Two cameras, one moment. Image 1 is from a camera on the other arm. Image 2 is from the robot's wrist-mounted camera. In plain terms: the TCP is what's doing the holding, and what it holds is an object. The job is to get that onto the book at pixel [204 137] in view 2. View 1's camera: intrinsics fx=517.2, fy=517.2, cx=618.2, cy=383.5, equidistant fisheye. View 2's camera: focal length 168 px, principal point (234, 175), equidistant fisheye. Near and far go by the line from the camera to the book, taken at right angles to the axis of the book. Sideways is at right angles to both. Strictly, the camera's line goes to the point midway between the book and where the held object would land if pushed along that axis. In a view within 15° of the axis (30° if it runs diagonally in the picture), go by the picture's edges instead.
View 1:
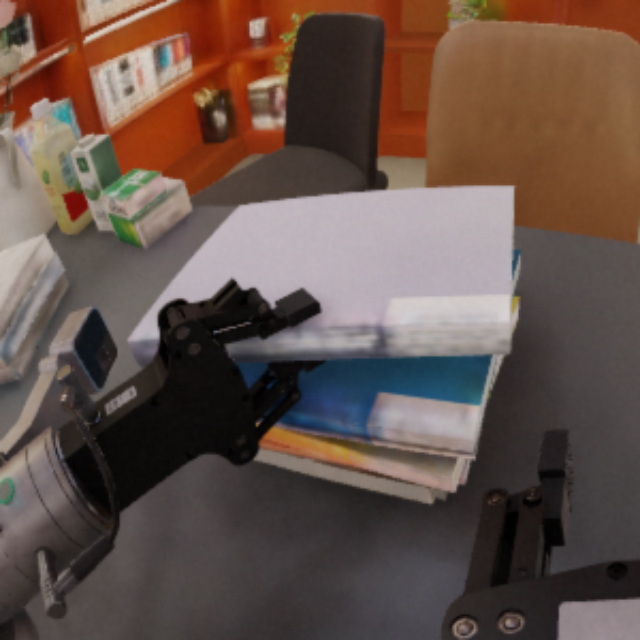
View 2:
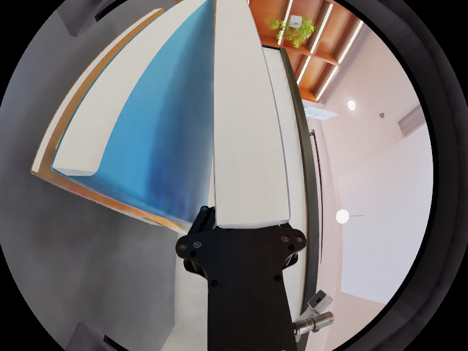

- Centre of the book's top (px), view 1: (329, 307)
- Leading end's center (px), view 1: (339, 274)
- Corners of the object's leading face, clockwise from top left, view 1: (245, 228), (514, 211), (510, 355), (141, 369)
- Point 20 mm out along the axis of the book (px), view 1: (322, 283)
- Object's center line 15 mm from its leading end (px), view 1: (334, 253)
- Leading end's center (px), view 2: (222, 130)
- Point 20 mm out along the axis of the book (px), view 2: (224, 138)
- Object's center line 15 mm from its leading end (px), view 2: (237, 129)
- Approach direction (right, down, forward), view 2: [-1.00, -0.08, -0.05]
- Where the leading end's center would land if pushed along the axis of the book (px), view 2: (206, 129)
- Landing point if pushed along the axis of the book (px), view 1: (343, 294)

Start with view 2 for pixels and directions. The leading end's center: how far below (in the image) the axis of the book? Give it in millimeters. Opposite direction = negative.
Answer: -8.3

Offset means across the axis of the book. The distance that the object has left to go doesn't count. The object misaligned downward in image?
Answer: No

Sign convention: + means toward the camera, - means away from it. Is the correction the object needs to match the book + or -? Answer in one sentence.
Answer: The correction is +.

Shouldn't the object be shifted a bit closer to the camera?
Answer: Yes

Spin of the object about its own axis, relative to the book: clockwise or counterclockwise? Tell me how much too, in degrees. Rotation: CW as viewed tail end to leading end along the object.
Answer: 9.1° counterclockwise

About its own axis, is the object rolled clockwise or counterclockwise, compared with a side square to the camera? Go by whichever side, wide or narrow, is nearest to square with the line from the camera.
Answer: Clockwise

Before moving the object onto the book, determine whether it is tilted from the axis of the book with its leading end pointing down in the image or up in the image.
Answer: Down
